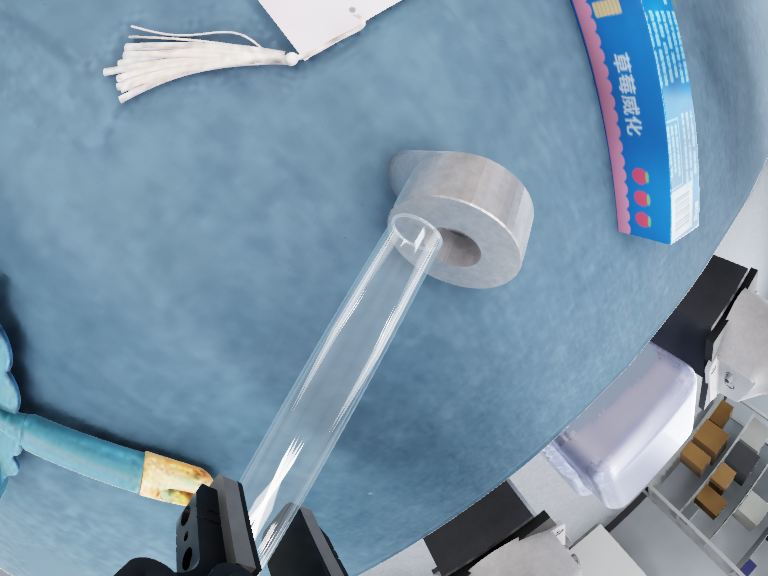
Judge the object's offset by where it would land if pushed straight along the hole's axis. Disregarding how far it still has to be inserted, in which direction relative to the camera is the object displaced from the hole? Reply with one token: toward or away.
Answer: toward
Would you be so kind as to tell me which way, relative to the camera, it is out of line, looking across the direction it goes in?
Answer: Toward the camera
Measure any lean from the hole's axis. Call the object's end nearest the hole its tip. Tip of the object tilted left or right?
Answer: Right
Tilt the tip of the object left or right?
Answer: Left
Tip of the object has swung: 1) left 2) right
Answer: 2
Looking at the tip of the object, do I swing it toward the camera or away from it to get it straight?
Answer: Away
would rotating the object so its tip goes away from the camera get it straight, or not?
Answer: yes
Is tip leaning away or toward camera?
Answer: toward
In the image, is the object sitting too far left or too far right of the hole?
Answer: Left
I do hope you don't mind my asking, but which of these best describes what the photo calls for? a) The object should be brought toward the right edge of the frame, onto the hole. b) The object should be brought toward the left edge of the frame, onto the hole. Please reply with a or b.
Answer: a
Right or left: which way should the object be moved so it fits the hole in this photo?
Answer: right
